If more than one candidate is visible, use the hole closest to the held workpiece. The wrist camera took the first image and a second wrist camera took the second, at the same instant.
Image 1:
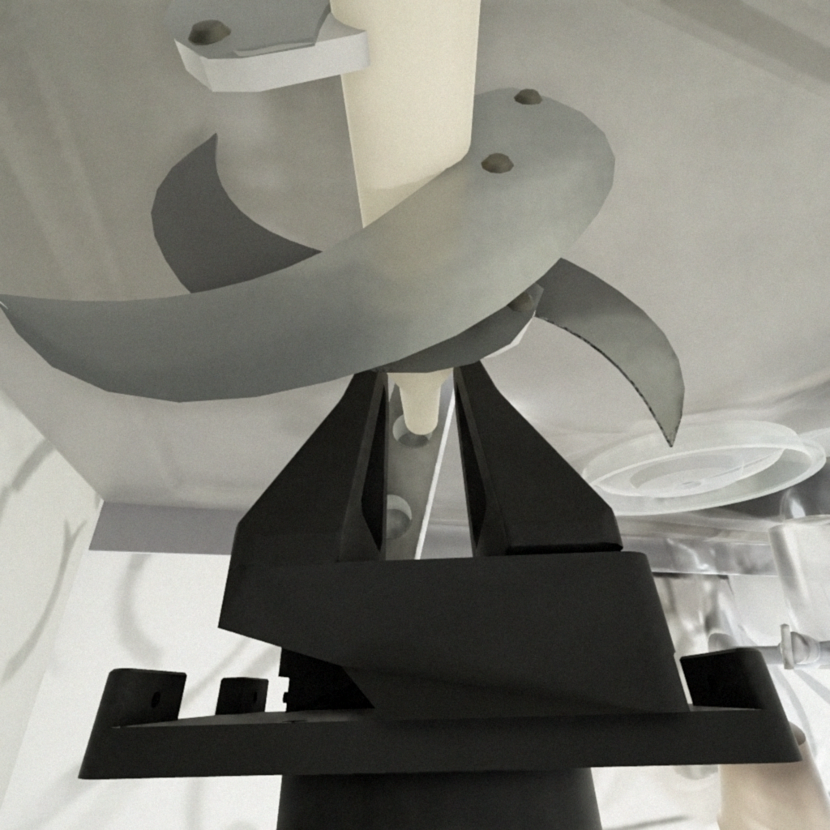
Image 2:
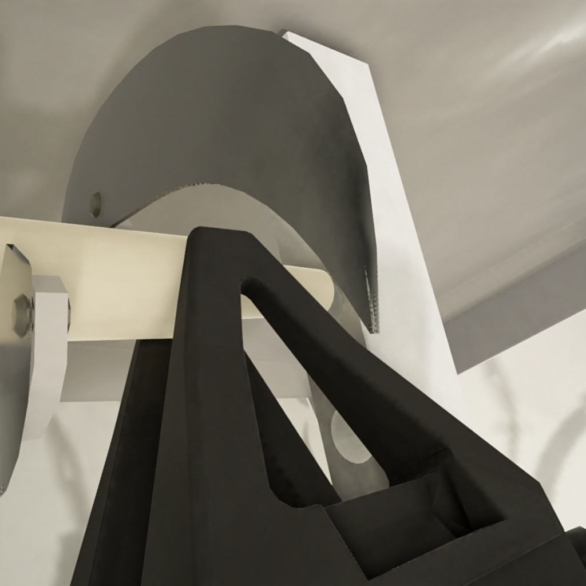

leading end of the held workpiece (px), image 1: (421, 420)
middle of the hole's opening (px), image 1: (412, 429)
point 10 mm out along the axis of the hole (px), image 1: (412, 417)
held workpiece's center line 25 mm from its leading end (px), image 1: (419, 381)
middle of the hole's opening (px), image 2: (321, 305)
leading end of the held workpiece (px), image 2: (318, 292)
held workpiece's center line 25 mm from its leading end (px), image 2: (238, 289)
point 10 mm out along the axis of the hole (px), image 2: (294, 307)
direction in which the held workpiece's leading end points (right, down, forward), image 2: [0.77, 0.03, 0.63]
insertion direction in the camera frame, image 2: [0.74, -0.02, 0.67]
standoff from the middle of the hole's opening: 3 mm
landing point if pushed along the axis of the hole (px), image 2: (326, 292)
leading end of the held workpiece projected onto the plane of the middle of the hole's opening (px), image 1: (421, 424)
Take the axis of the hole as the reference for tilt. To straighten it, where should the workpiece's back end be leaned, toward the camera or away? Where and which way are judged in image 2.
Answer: It should be leaned toward the camera.
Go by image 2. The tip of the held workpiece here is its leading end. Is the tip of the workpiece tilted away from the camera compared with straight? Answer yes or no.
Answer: no
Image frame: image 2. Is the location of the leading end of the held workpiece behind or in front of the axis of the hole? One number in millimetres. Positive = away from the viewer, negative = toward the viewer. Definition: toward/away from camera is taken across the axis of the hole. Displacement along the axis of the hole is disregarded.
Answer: -2
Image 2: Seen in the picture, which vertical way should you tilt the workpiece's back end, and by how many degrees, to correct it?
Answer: Down, 3°
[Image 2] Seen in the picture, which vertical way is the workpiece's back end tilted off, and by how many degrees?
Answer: Up, 3°
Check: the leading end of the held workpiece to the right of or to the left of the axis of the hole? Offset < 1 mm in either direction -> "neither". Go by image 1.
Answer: right
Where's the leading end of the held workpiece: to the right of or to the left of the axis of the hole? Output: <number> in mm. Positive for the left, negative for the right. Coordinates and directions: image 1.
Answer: -3
